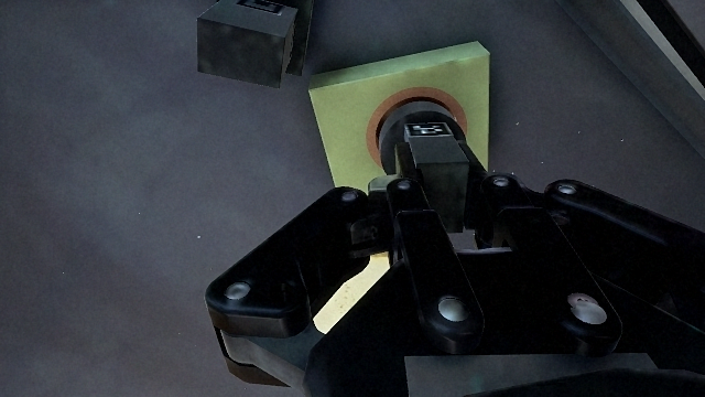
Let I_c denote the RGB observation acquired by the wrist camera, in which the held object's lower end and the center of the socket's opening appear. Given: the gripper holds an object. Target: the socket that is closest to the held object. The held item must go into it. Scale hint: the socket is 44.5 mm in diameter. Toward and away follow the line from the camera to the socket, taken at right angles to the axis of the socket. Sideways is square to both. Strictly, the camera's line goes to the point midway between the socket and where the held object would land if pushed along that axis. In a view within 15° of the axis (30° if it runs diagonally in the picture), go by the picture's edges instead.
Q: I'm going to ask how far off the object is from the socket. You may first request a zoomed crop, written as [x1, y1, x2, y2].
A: [320, 20, 580, 280]
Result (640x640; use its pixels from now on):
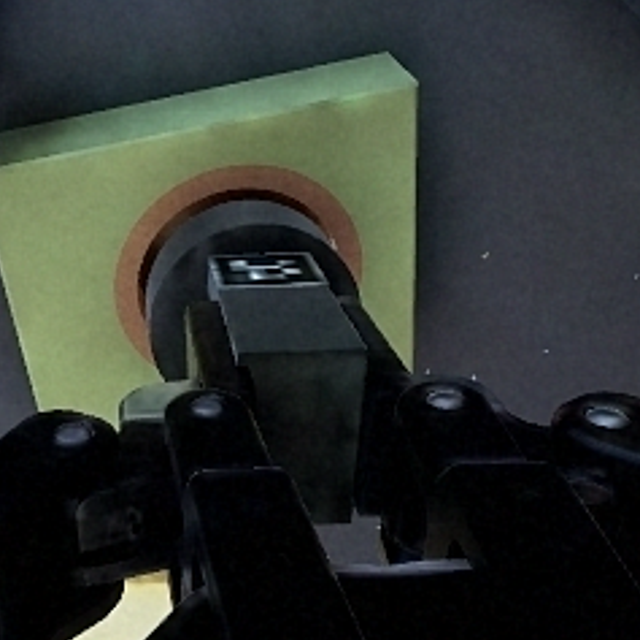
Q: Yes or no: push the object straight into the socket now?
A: No. Tilt the object's rear end 9.8° to the far side, pivoting on its leading end. Then push it straight in.
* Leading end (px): (243, 297)
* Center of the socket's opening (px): (237, 285)
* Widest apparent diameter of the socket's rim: 206 px
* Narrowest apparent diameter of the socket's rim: 176 px
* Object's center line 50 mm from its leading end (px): (280, 395)
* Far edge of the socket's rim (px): (263, 364)
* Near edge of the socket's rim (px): (208, 195)
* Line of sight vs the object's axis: 20.5°
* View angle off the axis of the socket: 29.5°
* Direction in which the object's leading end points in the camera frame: [0.03, -0.46, 0.89]
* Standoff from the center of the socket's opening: 6.4 mm
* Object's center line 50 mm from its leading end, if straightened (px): (288, 437)
